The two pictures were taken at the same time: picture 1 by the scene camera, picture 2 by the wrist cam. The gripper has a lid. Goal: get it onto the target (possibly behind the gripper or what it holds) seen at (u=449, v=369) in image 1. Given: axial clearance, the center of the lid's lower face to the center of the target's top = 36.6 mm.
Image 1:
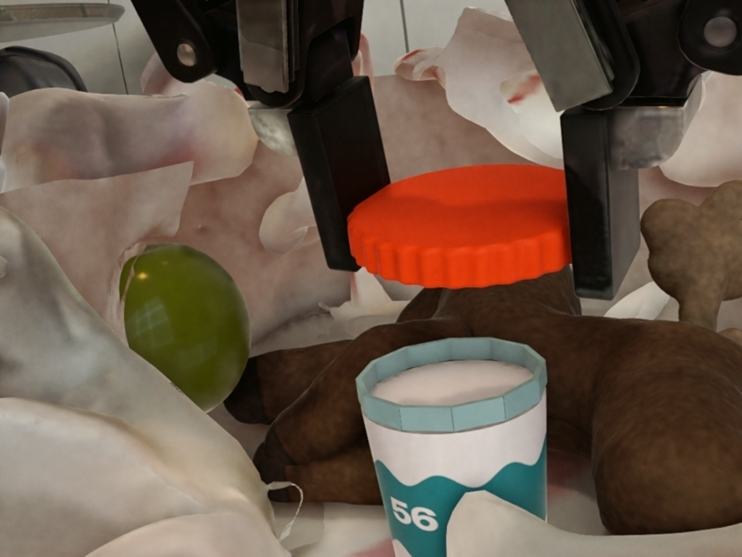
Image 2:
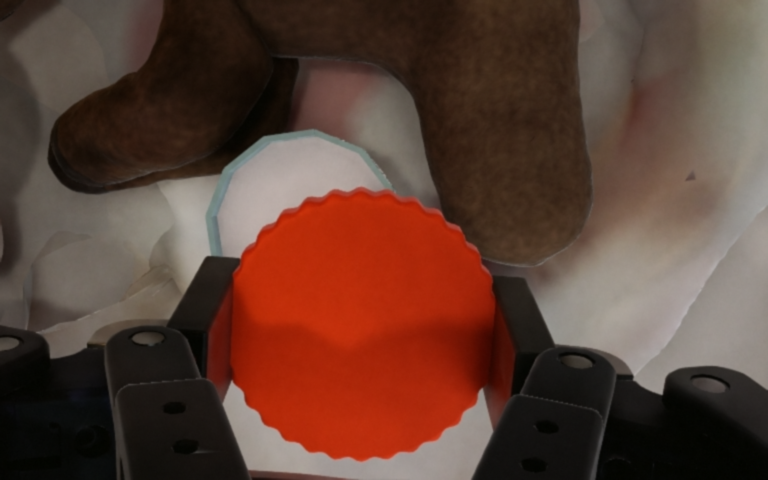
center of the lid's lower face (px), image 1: (475, 236)
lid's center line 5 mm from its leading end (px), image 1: (473, 214)
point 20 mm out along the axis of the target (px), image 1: (439, 290)
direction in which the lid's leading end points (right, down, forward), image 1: [0.13, 0.91, 0.40]
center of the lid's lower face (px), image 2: (361, 320)
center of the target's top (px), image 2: (302, 228)
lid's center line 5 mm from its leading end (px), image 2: (361, 327)
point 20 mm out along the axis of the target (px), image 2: (288, 232)
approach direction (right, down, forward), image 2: [0.06, -0.06, 1.00]
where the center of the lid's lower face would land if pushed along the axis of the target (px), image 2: (374, 297)
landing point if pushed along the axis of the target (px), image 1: (493, 400)
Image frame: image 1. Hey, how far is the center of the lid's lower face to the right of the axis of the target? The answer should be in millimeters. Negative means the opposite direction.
9
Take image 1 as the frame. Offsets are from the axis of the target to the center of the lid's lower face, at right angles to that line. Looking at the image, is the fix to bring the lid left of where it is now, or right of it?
The fix is to bring it left.
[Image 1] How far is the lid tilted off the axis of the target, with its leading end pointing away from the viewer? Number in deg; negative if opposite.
9
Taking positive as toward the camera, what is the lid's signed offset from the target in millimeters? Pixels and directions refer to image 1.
+21 mm
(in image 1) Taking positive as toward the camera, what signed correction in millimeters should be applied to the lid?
-21 mm
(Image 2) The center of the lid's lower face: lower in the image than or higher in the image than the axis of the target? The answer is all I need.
lower
